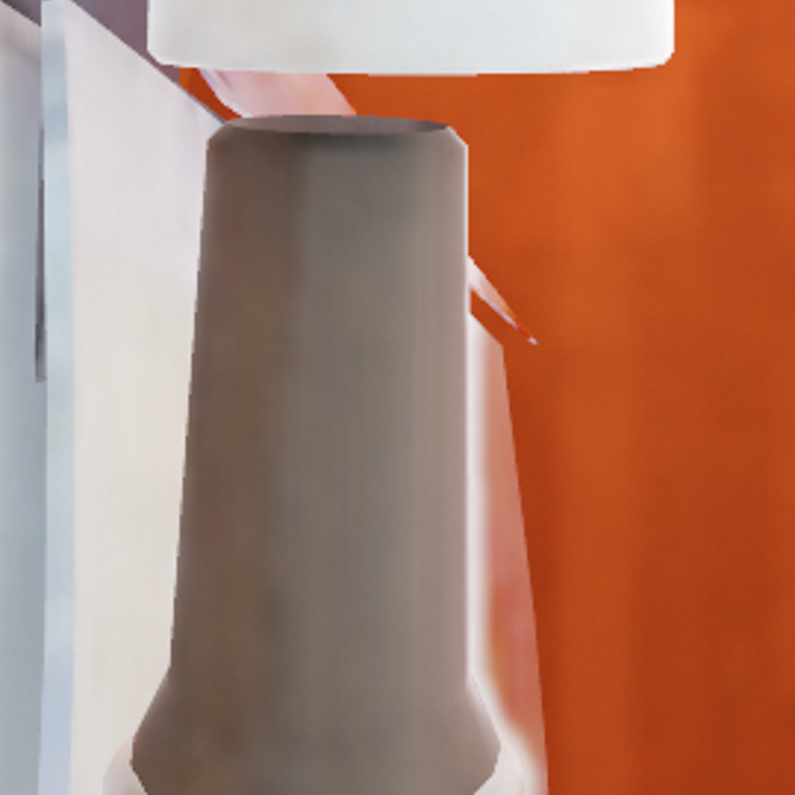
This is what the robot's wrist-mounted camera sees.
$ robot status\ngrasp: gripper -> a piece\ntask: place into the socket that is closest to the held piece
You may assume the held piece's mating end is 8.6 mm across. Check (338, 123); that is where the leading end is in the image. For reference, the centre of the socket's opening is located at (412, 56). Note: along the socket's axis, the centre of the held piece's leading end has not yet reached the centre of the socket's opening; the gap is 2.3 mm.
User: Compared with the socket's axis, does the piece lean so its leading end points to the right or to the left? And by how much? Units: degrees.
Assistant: right, 2°

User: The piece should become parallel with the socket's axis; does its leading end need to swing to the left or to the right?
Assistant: left

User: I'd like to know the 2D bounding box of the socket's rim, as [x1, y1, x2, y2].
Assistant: [185, 48, 637, 68]

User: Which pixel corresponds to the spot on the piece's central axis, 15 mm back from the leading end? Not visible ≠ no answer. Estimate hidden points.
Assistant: (321, 616)

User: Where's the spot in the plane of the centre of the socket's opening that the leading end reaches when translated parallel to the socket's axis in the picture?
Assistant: (338, 51)
